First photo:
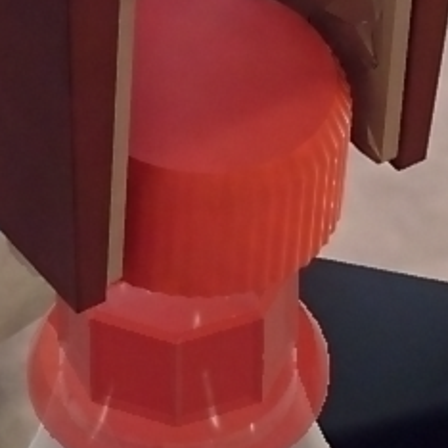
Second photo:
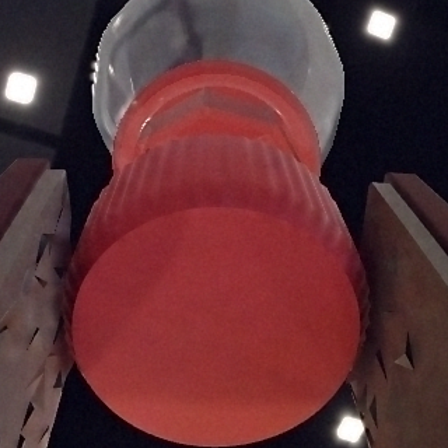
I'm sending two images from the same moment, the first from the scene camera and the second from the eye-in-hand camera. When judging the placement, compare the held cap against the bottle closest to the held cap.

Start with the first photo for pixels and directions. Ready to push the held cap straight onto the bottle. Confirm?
No. Swing the held cap's rear end 3° left, pivoting on its leading end. Move the held cap 1.9 mm left and 2.4 mm farther from the camera. Then slide it straight on.

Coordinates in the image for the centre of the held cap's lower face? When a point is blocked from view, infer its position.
x=194, y=189

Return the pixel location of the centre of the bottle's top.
x=177, y=256

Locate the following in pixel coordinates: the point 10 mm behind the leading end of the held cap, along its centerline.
x=199, y=119

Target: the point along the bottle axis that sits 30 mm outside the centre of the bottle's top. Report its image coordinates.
x=174, y=41

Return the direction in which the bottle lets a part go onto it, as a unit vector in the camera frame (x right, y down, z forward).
[-0.03, 0.70, 0.72]

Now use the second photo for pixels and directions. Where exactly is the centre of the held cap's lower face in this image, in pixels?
x=214, y=261

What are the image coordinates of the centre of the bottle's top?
x=215, y=200

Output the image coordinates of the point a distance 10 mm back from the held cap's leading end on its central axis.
x=215, y=307

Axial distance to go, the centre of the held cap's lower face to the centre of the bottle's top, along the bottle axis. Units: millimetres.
12.0 mm

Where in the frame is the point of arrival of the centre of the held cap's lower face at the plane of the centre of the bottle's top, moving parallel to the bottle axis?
x=215, y=222

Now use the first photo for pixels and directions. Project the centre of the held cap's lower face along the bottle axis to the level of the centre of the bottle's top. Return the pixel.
x=195, y=273

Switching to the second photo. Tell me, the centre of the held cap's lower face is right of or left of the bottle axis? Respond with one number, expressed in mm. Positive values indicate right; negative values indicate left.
0.1
